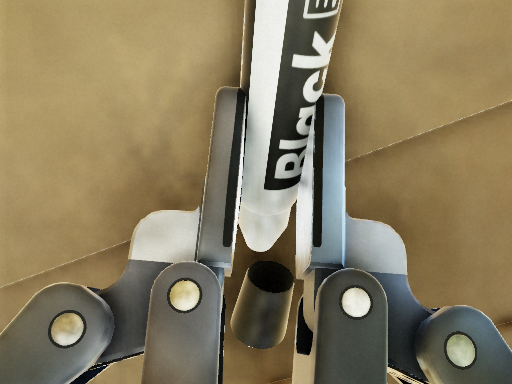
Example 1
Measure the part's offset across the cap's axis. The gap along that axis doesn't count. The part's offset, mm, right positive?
-5.8 mm
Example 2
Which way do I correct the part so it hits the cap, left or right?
right
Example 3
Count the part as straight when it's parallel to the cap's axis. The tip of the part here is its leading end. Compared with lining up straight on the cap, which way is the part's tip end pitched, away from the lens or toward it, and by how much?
Away from the lens, 13°
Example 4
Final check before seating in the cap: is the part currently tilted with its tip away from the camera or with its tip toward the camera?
It is tilted with its tip 13° away from the camera.
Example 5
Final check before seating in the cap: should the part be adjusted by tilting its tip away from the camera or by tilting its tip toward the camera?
It should be adjusted by tilting its tip 13° toward the camera.
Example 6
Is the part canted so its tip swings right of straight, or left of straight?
Right
